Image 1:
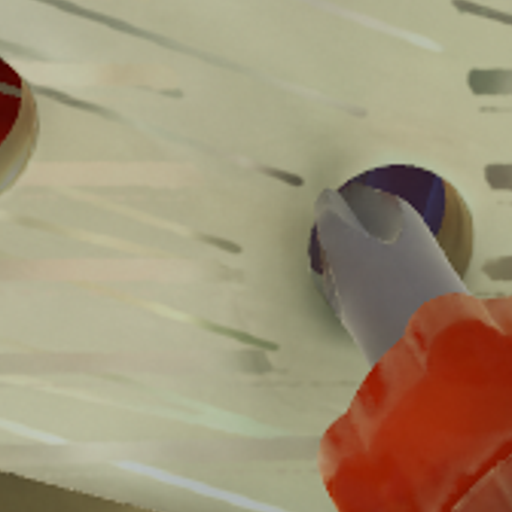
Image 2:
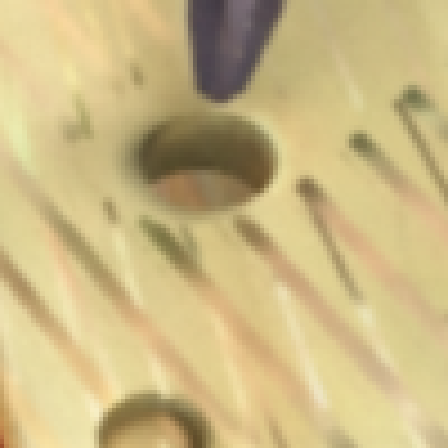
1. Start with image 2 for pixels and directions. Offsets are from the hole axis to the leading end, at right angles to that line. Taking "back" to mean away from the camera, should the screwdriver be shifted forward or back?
forward
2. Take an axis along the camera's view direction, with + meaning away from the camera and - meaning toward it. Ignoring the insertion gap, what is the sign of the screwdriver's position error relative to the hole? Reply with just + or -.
+
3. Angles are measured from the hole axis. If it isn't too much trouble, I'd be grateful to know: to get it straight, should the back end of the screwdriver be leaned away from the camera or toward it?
Toward
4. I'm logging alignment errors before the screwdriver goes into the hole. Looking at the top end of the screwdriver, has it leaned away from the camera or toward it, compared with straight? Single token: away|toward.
away
